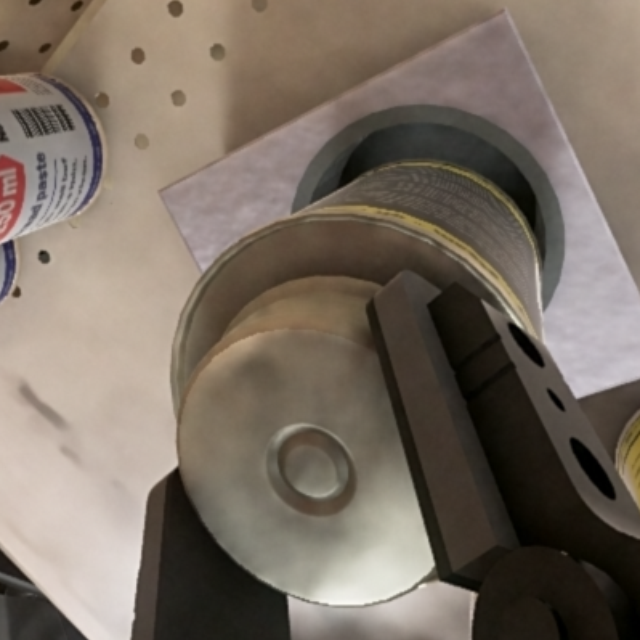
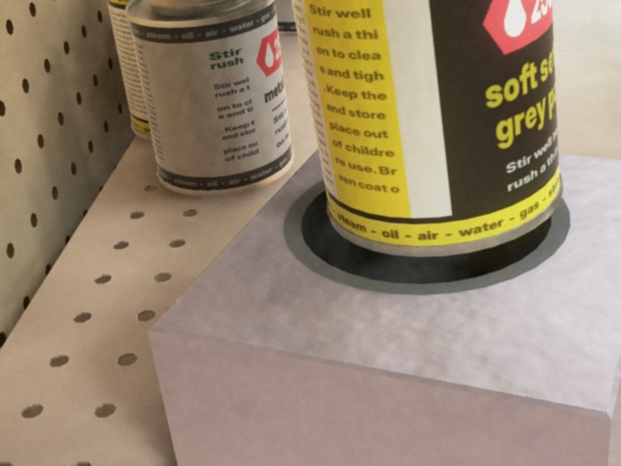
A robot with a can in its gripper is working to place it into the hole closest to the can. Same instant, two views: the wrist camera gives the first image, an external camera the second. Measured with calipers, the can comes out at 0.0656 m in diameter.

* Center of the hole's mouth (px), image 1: (420, 242)
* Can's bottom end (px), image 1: (422, 272)
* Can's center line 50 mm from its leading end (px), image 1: (384, 338)
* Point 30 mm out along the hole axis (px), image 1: (407, 277)
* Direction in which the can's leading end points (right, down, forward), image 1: [0.28, -0.15, 0.95]
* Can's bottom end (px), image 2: (442, 195)
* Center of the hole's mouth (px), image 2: (423, 215)
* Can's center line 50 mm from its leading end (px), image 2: (423, 23)
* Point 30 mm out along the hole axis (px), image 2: (420, 120)
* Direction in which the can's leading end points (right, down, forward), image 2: [0.17, 0.86, 0.48]
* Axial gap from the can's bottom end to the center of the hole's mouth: 8.3 mm
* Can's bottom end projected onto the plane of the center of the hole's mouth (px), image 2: (443, 220)
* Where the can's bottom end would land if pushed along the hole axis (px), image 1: (425, 263)
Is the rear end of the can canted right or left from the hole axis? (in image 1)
Left
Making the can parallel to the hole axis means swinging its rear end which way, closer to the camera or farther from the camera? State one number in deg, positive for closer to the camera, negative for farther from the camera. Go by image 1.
-2
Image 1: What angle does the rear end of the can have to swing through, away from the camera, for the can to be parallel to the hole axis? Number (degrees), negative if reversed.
2
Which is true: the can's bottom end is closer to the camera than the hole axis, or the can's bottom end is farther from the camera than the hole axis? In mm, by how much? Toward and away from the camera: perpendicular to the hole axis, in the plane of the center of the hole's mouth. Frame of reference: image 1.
Farther, 5.5 mm
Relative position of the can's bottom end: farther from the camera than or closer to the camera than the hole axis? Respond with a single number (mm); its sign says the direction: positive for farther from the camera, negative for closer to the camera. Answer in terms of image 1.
5.5
